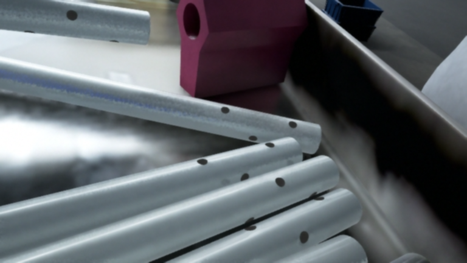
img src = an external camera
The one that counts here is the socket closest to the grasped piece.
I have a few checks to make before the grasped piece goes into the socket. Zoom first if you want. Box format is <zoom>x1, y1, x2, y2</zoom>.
<zoom>20, 0, 240, 220</zoom>
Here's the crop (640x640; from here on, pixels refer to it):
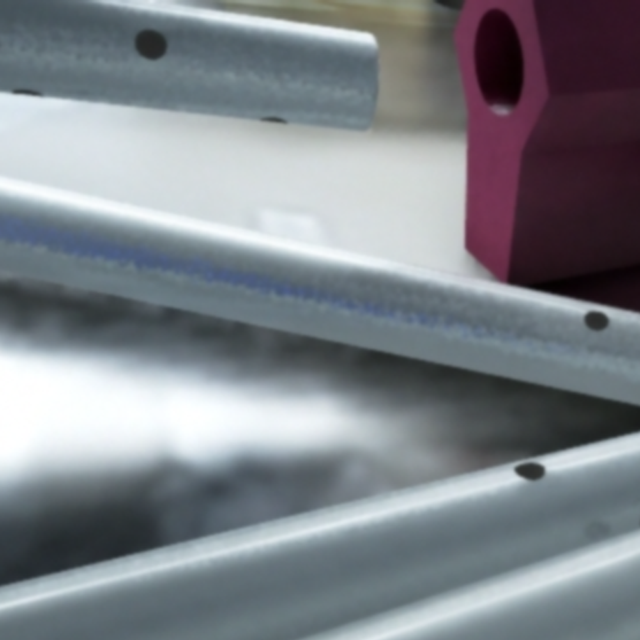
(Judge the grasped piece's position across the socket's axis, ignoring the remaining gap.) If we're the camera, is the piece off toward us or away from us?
toward us
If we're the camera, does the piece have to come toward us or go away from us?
away from us
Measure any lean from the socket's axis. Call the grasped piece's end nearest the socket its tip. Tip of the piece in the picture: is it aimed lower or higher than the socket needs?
lower
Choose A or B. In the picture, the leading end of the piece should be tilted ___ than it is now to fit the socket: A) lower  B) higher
B
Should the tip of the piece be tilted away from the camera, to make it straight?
Yes
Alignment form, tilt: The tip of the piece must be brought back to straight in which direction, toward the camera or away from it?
The tip must be brought back 12° away from the camera.
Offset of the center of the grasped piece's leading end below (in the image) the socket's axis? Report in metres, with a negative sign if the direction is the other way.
0.0015
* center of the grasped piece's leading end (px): [371, 83]
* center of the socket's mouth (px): [498, 62]
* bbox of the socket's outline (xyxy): [474, 8, 523, 115]
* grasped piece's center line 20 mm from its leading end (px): [187, 60]
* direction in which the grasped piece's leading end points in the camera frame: [0.92, 0.01, 0.40]
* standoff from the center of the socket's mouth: 0.0181 m
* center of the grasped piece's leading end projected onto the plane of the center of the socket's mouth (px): [506, 75]
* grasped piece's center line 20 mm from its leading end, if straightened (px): [194, 95]
